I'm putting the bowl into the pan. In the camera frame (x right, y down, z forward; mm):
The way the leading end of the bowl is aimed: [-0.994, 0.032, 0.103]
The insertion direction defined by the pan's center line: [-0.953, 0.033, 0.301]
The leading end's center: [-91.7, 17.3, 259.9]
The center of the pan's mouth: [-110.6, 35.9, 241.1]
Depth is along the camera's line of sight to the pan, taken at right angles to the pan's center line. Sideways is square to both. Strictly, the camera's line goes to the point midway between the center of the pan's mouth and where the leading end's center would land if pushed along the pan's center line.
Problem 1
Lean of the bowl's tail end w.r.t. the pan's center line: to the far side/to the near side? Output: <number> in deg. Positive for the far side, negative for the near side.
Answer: 11.6
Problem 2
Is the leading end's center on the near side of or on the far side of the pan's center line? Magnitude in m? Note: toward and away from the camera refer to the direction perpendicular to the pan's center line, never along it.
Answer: Far side, 0.0217 m
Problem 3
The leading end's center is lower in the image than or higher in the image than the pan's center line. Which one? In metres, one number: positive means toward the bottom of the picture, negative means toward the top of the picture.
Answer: -0.0204
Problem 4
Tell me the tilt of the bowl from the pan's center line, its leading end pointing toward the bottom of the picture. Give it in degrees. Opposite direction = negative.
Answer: 1.1
